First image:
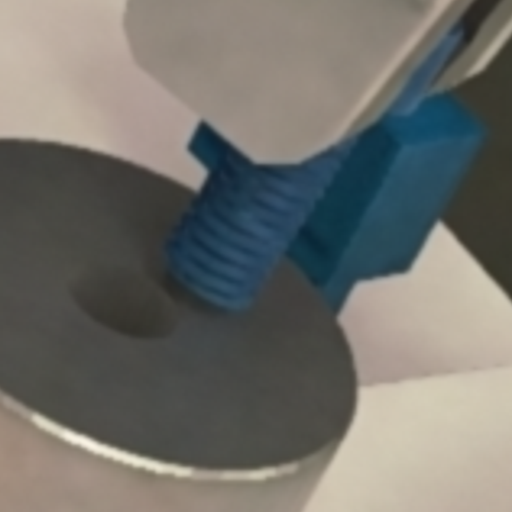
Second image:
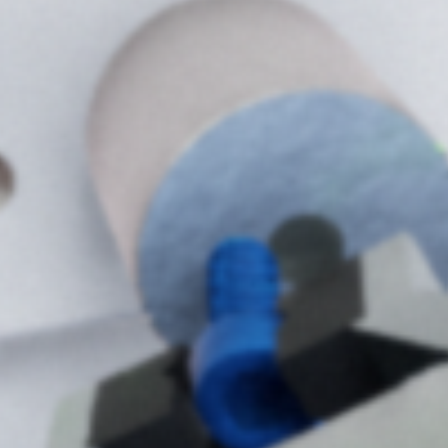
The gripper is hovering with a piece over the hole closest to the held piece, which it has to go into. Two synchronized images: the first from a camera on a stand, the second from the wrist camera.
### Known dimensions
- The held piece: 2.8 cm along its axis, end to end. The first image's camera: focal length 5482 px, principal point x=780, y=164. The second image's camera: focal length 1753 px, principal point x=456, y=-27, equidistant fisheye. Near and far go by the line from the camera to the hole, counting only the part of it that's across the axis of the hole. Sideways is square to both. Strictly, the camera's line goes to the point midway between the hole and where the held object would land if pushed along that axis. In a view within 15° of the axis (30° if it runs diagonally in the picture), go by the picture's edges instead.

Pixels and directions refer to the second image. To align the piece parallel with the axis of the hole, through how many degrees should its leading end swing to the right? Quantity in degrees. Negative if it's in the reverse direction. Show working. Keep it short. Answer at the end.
Leading end at x=242, y=267
20 mm back along its center line: x=253, y=361
If it were straight, that would be at x=286, y=349
The difference has a component of 34.4 px to the left
At about 9.9 px/mm, that's 34.4 / 9.9 = 3.5 mm
Its back end leans asin(3.5 / 20) = 10° that way, so its leading end points to the right
Final answer: -10
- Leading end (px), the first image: x=204, y=278
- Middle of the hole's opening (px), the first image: x=124, y=300
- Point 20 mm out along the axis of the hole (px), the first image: x=231, y=94
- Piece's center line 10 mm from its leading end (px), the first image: x=270, y=174
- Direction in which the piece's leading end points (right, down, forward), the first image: [-0.53, 0.79, 0.31]
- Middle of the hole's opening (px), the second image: x=305, y=250
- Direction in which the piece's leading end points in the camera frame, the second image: [-0.17, -0.32, 0.93]
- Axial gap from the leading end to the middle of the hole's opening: 1.1 mm
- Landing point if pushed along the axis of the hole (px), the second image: x=239, y=263
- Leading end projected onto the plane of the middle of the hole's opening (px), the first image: x=198, y=289
